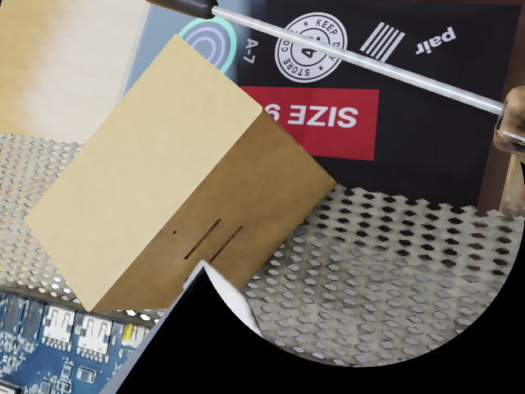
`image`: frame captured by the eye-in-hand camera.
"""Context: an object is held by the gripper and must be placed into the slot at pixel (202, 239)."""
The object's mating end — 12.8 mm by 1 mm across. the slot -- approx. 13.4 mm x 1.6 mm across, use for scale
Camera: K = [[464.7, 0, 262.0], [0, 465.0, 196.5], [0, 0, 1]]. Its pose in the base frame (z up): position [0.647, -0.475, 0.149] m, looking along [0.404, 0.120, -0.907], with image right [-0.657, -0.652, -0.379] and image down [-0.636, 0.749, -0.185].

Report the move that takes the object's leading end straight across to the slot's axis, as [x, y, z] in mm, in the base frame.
[0.0, -9.0, 4.0]
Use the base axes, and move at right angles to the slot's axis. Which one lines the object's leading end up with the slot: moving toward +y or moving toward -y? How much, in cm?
0.90 cm -y
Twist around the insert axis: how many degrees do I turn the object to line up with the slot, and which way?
13.6°, clockwise
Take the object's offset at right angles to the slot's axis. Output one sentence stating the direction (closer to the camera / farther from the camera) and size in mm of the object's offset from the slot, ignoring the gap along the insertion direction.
The object is 6.8 mm farther from the camera.
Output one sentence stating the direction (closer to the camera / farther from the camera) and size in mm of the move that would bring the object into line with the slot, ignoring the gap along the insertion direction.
Move it 6.8 mm closer to the camera.
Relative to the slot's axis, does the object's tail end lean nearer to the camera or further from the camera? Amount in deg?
7.5° nearer
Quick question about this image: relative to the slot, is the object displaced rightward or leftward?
It's displaced leftward.
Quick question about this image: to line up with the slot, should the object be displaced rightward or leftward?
It should be displaced rightward.
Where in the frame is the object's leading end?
[191, 270]
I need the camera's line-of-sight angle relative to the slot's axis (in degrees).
64.8
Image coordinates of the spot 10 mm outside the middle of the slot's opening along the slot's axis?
[228, 267]
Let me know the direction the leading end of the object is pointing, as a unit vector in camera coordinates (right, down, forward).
[-0.63, -0.58, 0.52]
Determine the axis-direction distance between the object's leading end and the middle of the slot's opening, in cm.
0.13
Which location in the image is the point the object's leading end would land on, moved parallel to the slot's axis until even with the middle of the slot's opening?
[187, 267]
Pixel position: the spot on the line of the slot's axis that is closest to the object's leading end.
[206, 242]
